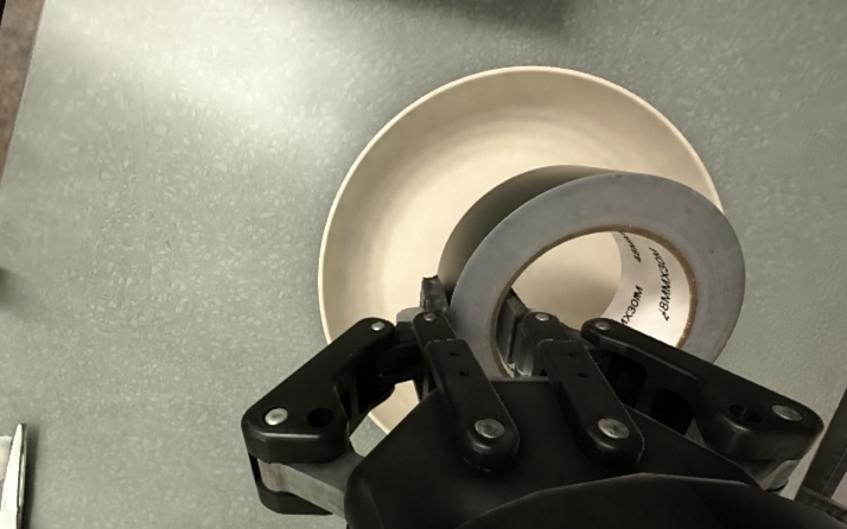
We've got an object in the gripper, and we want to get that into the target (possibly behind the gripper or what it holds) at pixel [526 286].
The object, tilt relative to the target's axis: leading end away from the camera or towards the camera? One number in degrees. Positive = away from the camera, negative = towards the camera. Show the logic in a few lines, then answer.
Leading end at (546, 282)
30 mm back along its center line: (569, 305)
If it were straight, that would be at (574, 284)
The difference has a component of 0.1 px towards the camera
At about 2.18 px/mm, that's 0.1 / 2.18 = 0.0 mm
Its tail end leans asin(0.0 / 30) = 0° that way
Answer: 0
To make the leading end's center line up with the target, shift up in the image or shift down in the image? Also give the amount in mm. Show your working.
Leading end at (546, 282), target at (526, 286)
Gap along the axis ≈ 28.1 mm
Pushed straight in, it lands at (527, 281)
Its miss has a component of 4.8 px up in the image
Scale that way ≈ 1.67 px/mm
Offset = 4.8 / 1.67 = 2.9 mm
Answer: down, 2.9 mm
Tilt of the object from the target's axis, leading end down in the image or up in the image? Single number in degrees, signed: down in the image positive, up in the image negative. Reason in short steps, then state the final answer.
Leading end at (546, 282)
30 mm back along its center line: (569, 305)
If it were straight, that would be at (574, 284)
The difference has a component of 21.2 px down in the image
At about 2.23 px/mm, that's 21.2 / 2.23 = 9.5 mm
Its tail end leans asin(9.5 / 30) = 18° that way, so its leading end points up in the image
Answer: -18
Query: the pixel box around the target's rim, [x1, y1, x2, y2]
[322, 71, 724, 478]
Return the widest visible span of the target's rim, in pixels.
411 px
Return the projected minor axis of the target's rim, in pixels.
395 px
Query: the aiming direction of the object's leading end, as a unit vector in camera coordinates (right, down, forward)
[0.00, -0.41, 0.91]
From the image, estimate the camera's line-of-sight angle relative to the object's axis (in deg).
29 degrees
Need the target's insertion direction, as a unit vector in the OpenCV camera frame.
[-0.03, -0.10, 0.99]
